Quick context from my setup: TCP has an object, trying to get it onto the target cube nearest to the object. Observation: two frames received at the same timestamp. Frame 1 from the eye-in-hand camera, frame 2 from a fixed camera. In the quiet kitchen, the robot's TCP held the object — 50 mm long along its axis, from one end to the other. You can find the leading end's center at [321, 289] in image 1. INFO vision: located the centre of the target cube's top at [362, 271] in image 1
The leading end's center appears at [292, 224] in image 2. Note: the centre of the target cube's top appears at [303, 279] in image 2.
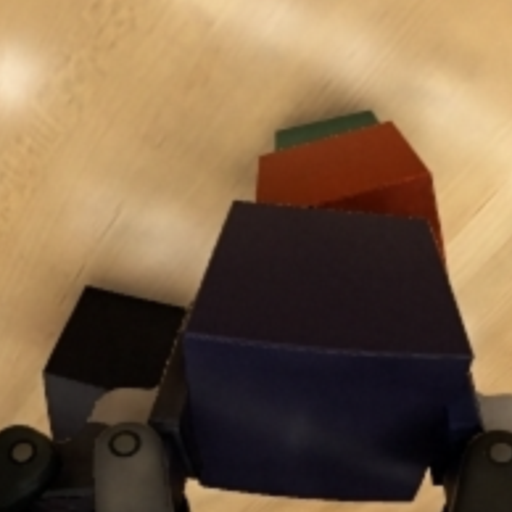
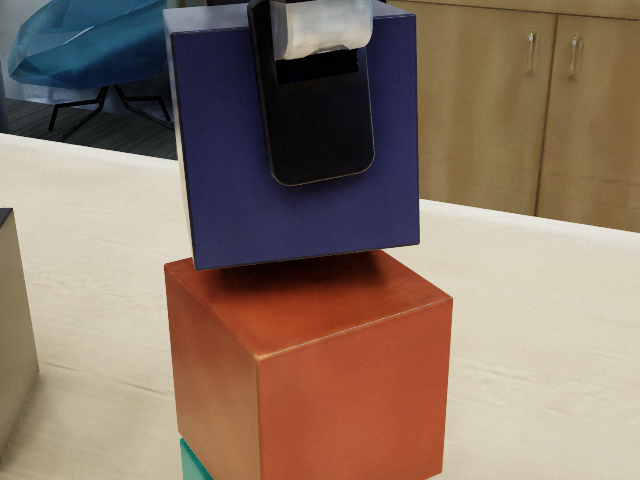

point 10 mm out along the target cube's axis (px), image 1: [367, 291]
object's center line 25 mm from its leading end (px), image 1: [319, 353]
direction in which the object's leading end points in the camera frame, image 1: [0.02, -0.36, 0.93]
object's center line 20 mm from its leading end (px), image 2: [286, 143]
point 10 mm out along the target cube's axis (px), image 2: [303, 240]
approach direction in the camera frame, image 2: [0.00, 0.90, 0.43]
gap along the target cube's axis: 8.6 mm
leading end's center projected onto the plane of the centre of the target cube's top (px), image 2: [292, 256]
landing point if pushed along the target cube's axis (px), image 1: [318, 272]

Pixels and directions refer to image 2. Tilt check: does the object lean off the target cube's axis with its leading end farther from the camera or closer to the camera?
closer

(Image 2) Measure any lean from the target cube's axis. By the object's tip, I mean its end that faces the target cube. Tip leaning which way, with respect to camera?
Toward the camera.

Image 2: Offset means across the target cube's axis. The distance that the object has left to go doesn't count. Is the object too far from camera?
Yes

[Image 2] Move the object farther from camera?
No

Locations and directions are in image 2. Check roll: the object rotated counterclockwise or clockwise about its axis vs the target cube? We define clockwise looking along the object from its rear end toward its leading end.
clockwise

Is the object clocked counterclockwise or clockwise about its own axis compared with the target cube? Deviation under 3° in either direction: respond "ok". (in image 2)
clockwise

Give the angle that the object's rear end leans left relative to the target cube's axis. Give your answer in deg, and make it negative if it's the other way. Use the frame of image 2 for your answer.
+3

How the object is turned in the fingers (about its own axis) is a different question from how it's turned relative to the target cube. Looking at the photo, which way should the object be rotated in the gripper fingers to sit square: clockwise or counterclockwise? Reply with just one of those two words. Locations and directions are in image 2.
counterclockwise

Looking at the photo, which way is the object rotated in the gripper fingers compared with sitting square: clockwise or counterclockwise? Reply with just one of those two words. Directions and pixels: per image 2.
clockwise
